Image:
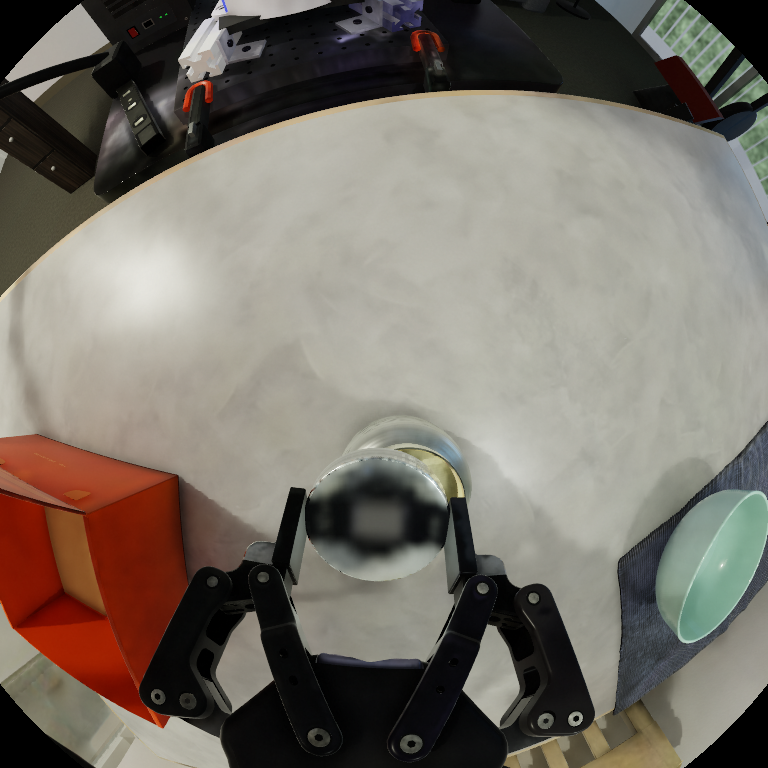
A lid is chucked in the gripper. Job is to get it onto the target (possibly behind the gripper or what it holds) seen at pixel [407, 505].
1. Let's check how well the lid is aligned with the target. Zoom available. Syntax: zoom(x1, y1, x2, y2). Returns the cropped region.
zoom(220, 390, 520, 690)
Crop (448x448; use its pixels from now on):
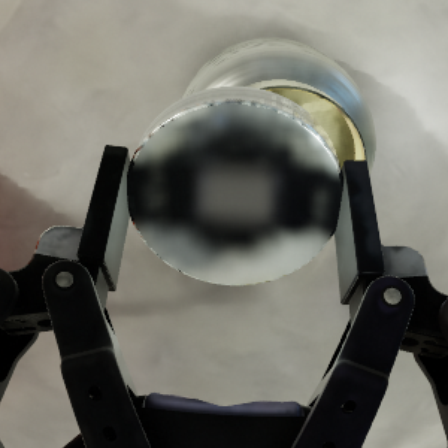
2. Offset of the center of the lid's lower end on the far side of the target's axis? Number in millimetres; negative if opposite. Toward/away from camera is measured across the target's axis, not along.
-2.2
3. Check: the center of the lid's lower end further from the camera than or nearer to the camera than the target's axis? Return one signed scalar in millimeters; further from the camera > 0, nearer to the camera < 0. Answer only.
-2.2
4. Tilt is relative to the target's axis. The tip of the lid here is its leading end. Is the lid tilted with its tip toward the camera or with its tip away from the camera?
It's tilted 7° with its tip toward the camera.
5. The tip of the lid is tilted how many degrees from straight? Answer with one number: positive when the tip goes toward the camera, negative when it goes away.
+7°
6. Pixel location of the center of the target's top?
(280, 172)
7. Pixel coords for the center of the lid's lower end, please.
(235, 182)
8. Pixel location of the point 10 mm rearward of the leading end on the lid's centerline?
(234, 198)
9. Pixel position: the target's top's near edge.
(271, 85)
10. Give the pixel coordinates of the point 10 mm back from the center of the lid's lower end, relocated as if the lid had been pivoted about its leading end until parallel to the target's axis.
(235, 195)
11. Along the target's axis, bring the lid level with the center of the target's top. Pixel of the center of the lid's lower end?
(236, 170)
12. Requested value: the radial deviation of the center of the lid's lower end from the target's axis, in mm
14.6
